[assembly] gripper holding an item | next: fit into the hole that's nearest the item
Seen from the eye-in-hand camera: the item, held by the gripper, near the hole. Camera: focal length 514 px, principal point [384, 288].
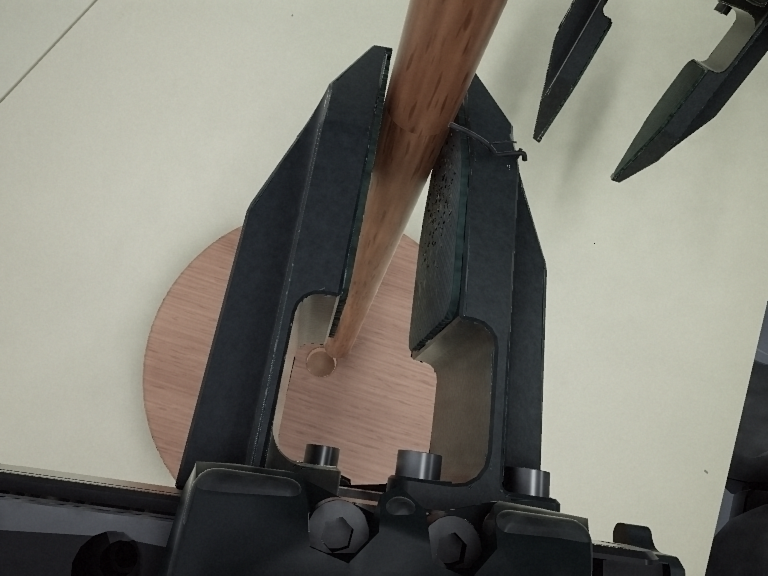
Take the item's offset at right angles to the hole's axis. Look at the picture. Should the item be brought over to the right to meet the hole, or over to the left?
left

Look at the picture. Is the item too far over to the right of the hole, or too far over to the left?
right

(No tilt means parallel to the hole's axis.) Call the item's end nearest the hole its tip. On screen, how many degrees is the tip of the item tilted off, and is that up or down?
4°, down

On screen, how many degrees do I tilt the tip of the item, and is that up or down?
4°, up

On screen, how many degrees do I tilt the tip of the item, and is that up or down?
4°, up

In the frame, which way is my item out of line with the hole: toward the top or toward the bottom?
top

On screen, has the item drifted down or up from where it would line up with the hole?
Up
